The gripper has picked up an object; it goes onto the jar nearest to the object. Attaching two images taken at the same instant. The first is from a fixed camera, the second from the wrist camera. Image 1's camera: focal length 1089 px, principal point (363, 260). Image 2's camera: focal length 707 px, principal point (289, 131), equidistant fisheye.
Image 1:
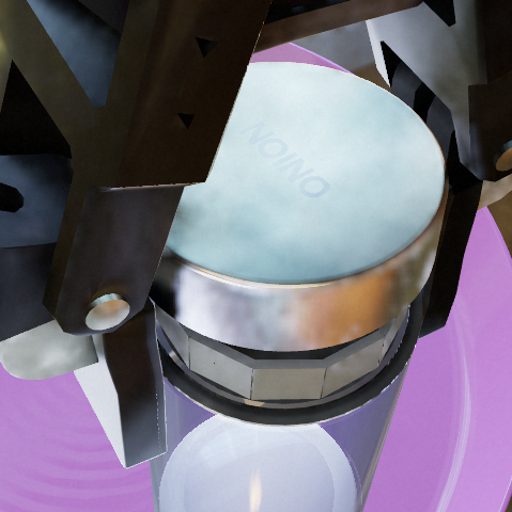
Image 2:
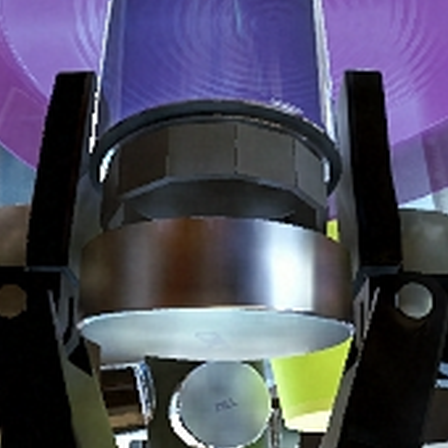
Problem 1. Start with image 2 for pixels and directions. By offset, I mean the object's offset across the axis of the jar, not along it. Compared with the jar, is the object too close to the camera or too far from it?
Too far
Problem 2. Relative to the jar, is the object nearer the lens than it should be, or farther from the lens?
Farther
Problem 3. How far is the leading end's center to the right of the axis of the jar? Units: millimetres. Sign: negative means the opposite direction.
0.0
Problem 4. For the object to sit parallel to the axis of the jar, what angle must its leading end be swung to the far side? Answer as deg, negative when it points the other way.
7
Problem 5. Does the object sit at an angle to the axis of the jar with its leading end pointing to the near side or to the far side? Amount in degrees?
Near side, 7°
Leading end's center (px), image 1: (282, 227)
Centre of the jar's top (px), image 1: (285, 256)
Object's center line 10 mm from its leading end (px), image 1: (284, 176)
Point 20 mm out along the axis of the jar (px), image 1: (295, 167)
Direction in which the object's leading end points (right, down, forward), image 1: [-0.09, 0.66, 0.74]
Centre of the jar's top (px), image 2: (215, 232)
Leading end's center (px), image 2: (216, 263)
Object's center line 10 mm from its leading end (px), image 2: (215, 324)
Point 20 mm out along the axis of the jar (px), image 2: (217, 350)
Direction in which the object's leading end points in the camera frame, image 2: [-0.03, -0.89, 0.46]
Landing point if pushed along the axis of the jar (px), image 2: (215, 236)
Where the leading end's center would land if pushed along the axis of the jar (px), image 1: (280, 248)
